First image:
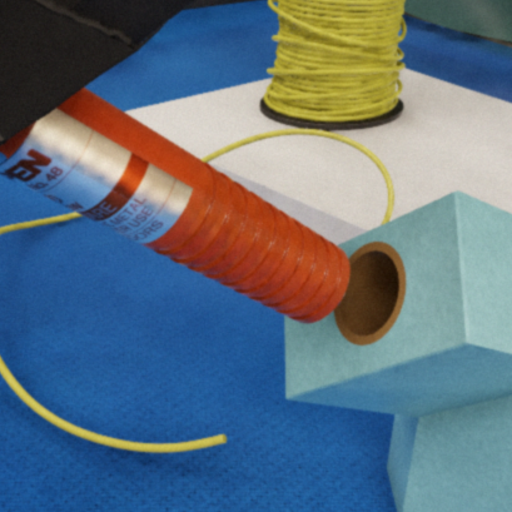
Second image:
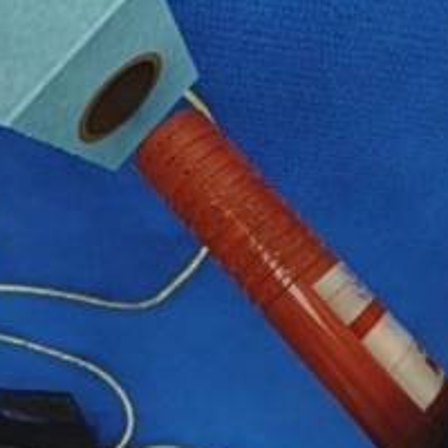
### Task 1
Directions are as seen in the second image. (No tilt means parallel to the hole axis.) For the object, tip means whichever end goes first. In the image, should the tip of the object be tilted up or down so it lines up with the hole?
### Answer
down
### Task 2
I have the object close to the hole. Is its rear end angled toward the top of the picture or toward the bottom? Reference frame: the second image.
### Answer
Bottom
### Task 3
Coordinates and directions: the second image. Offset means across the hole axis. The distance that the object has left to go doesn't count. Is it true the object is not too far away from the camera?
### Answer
No
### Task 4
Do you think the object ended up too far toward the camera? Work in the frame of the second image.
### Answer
No
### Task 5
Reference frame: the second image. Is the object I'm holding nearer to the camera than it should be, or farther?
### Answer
It's farther than it should be.
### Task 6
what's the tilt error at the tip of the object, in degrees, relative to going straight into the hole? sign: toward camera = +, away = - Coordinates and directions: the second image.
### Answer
-8.4°
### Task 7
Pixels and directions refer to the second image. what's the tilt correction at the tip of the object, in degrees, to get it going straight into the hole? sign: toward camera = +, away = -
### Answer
+8.4°
